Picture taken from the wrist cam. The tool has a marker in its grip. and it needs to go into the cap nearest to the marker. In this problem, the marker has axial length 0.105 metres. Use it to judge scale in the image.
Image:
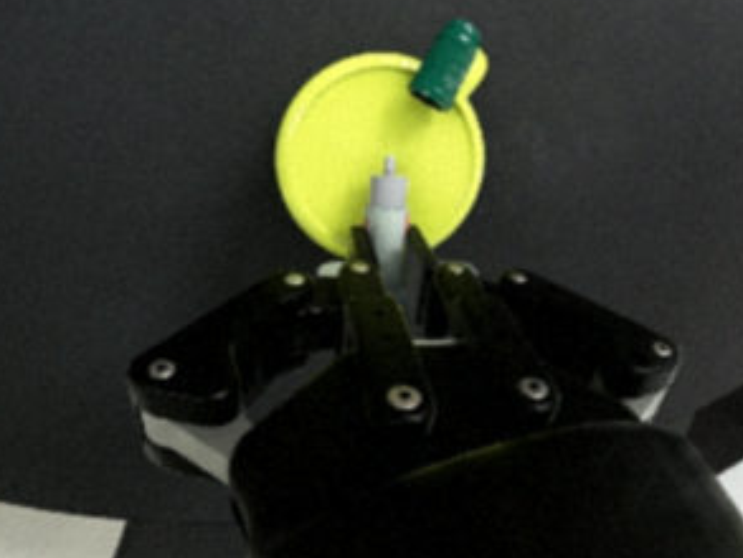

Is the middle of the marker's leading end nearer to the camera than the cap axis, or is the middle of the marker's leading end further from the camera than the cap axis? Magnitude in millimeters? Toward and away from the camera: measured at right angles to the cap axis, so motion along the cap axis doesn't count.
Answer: Hard to tell from this view: somewhere between 17.0 mm nearer and 7.0 mm further. I'd look again from closer, or from another side.

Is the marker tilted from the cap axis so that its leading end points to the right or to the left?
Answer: Left

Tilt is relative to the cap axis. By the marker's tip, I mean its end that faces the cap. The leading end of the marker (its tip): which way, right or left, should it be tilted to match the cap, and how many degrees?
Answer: Right, 27°
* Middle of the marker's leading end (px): (390, 155)
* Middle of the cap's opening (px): (426, 100)
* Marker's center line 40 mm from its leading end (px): (384, 263)
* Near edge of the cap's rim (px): (428, 98)
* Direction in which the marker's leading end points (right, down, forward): [0.03, -0.99, -0.13]
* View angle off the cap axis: 81 degrees
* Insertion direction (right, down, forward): [0.48, -0.86, -0.18]
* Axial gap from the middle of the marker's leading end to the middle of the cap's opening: 24.6 mm
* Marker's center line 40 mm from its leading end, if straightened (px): (335, 249)
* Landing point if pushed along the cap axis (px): (423, 96)
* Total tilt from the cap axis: 28 degrees
